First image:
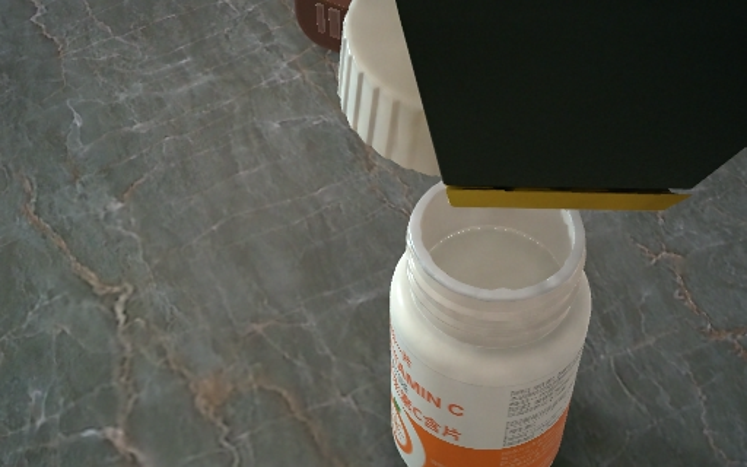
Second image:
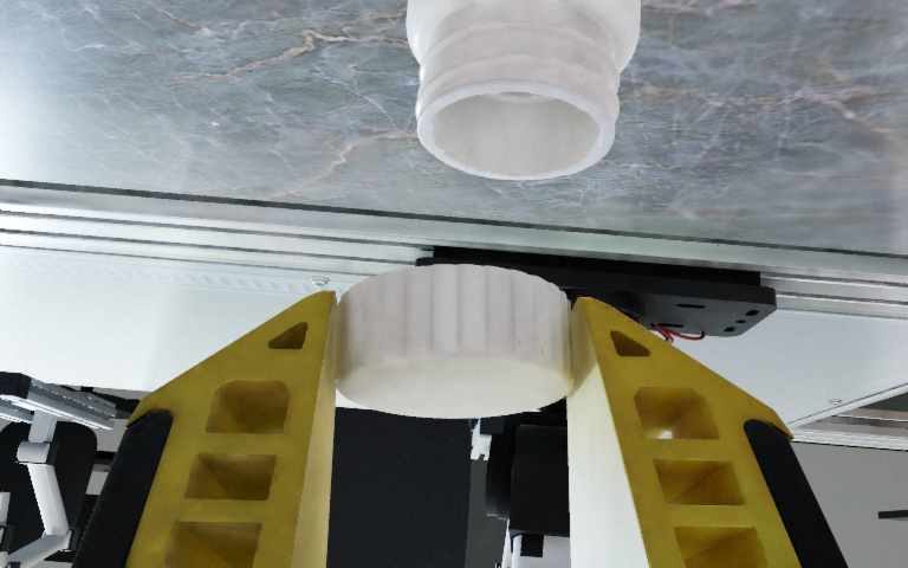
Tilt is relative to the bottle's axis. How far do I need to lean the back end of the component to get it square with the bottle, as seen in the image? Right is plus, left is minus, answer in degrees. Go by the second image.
-5°
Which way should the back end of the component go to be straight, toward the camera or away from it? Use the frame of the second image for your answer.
Away from the camera, by 5°.
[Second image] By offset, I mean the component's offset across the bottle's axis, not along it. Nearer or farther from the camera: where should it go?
nearer
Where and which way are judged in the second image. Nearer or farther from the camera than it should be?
farther
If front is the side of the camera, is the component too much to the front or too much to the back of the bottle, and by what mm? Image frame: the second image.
Too much to the back, 9 mm.
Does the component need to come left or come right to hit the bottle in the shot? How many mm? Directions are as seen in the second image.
Right, 9 mm
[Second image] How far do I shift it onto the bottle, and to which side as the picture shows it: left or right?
9 mm to the right
